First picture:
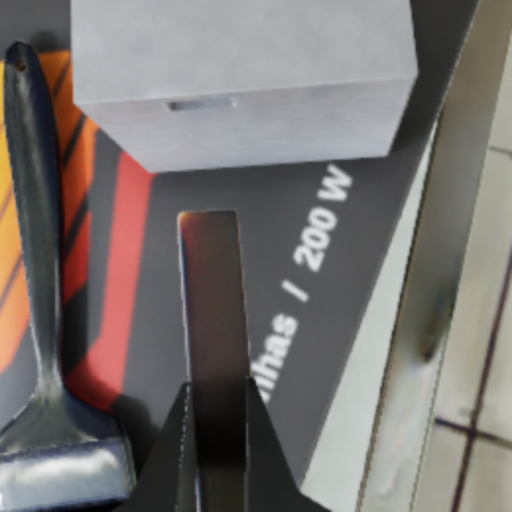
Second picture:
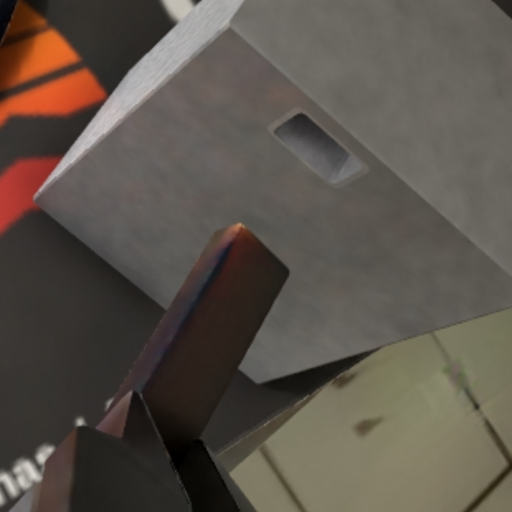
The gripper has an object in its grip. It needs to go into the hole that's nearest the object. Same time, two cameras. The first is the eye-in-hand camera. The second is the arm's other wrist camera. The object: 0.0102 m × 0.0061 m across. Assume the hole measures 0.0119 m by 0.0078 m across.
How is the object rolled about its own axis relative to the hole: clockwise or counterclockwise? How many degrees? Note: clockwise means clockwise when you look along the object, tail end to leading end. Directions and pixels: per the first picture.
9° clockwise

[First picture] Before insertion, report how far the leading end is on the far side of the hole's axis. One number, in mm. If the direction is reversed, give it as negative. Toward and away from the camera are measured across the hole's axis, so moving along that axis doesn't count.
0

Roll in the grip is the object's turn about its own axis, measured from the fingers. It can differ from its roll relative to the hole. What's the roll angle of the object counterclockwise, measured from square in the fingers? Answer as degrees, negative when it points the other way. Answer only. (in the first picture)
-8
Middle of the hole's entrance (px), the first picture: (201, 104)
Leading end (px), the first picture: (206, 212)
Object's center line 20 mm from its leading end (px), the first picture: (216, 332)
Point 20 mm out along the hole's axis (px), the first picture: (208, 218)
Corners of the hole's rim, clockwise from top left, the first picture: (164, 102), (233, 96), (236, 106), (171, 111)
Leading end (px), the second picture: (253, 249)
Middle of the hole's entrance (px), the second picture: (317, 149)
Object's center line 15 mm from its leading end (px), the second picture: (201, 339)
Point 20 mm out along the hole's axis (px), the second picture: (252, 256)
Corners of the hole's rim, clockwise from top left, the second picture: (271, 131), (301, 110), (365, 167), (333, 185)
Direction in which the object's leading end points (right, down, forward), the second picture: [0.47, -0.75, 0.47]
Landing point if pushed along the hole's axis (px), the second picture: (315, 149)
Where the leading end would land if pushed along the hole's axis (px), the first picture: (200, 105)

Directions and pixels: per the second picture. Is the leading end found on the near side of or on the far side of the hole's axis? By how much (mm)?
0 mm
